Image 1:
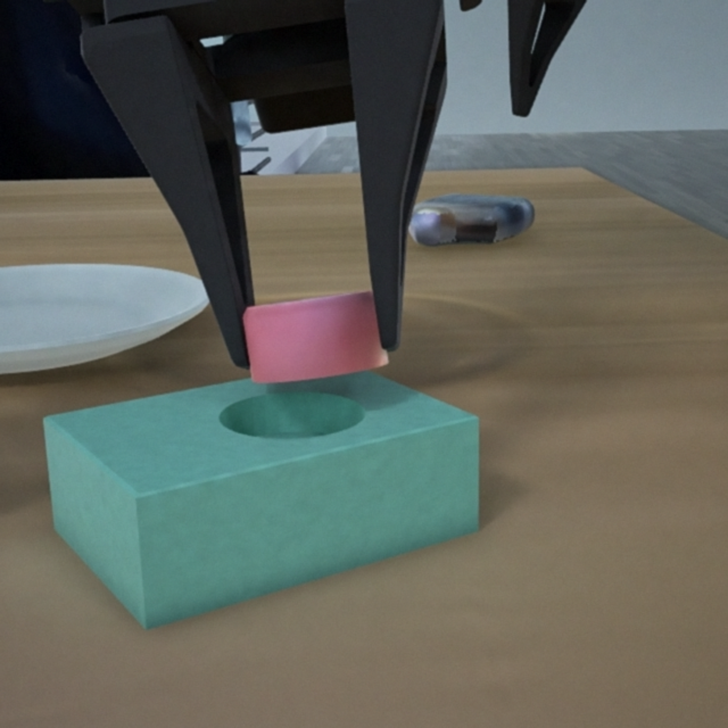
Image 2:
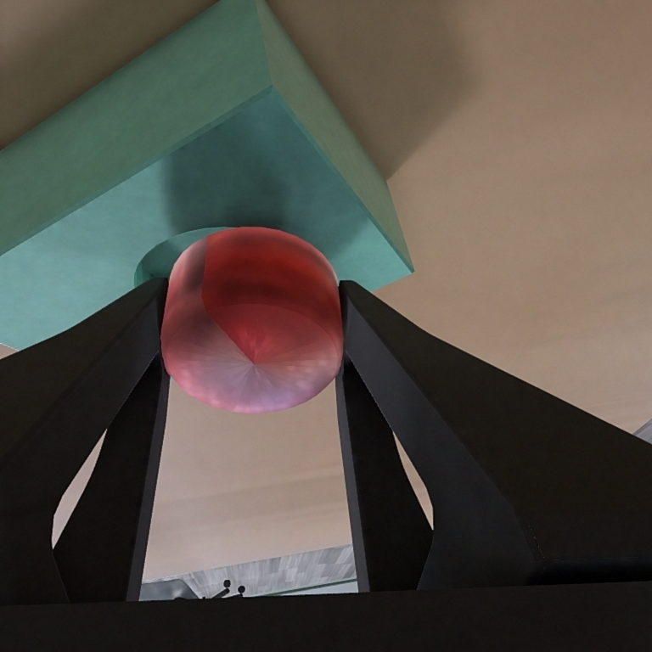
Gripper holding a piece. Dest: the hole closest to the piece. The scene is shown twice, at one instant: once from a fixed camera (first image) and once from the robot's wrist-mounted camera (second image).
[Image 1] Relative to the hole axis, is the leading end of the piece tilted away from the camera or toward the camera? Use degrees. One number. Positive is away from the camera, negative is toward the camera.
-11

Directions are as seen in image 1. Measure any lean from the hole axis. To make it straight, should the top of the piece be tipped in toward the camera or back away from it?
It should be tipped 11 degrees in toward the camera.

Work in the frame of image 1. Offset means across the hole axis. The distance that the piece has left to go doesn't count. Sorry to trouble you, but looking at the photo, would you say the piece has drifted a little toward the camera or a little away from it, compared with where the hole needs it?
away

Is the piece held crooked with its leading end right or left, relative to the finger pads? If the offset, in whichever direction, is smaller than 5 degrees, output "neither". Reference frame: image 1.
neither

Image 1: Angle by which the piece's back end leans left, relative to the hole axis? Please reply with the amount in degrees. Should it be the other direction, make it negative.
6

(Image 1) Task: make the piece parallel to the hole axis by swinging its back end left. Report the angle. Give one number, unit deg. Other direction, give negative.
-6

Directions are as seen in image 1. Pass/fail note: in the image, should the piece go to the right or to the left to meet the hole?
To the left
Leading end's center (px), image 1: [320, 371]
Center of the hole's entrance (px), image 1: [292, 413]
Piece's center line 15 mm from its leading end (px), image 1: [311, 307]
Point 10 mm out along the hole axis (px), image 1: [290, 372]
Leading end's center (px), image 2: [255, 294]
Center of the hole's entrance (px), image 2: [220, 282]
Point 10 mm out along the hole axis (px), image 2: [224, 323]
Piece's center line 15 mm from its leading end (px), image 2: [254, 354]
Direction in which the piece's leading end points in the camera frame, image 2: [-0.07, -0.73, 0.68]
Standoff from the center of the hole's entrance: 0.008 m
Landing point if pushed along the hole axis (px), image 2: [250, 260]
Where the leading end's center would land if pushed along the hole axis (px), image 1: [321, 405]

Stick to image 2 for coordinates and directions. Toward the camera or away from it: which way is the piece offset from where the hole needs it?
Toward

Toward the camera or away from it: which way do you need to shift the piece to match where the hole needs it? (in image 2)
Away
